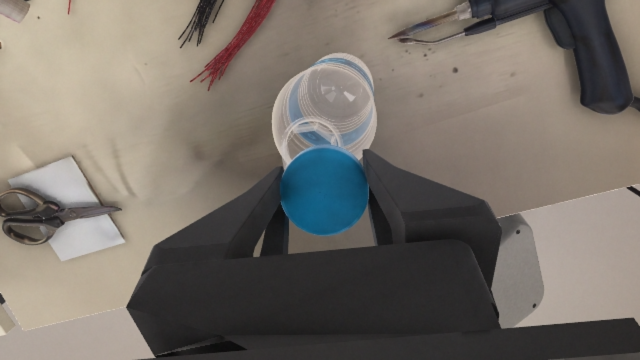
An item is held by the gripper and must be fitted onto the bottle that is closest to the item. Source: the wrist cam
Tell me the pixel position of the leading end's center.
(325,186)
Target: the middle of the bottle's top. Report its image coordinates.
(308,155)
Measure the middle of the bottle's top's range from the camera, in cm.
19.4 cm
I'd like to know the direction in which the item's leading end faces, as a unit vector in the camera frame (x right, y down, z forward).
[0.06, -0.17, 0.98]
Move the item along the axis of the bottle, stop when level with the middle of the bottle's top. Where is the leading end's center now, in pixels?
(332,160)
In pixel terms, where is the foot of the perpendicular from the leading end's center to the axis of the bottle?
(296,180)
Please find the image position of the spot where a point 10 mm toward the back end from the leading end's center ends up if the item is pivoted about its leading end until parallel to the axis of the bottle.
(322,196)
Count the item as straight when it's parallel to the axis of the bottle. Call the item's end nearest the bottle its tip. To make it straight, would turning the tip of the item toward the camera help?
Yes
